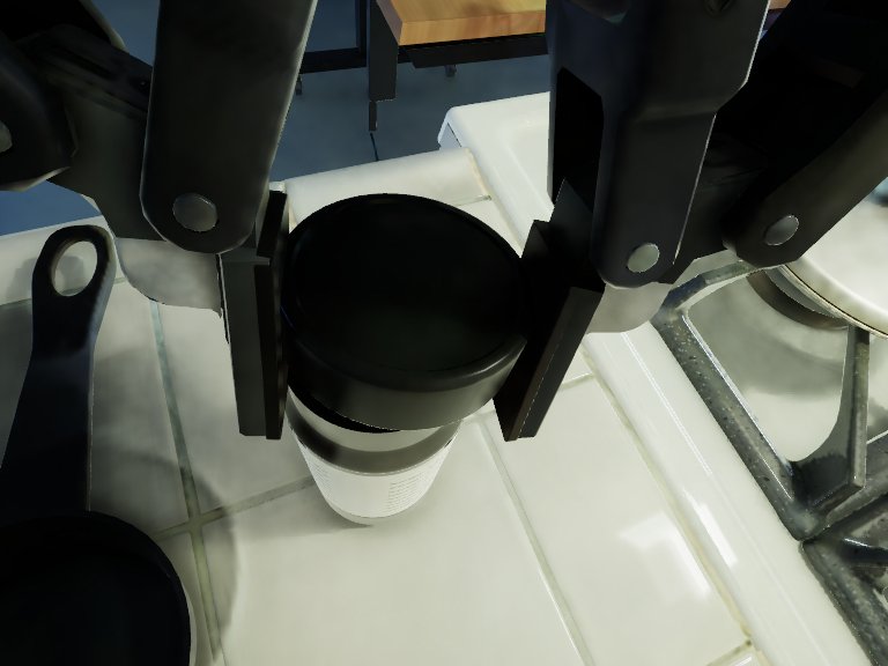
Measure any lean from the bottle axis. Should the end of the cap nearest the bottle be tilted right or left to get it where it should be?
right
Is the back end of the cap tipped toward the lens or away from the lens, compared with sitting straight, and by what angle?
Away from the lens, 9.2°
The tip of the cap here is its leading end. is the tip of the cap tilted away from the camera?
no
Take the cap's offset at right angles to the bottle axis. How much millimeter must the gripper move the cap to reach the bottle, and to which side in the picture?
3.9 mm to the left
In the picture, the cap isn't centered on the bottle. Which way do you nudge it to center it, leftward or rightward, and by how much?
Leftward, 3.9 mm
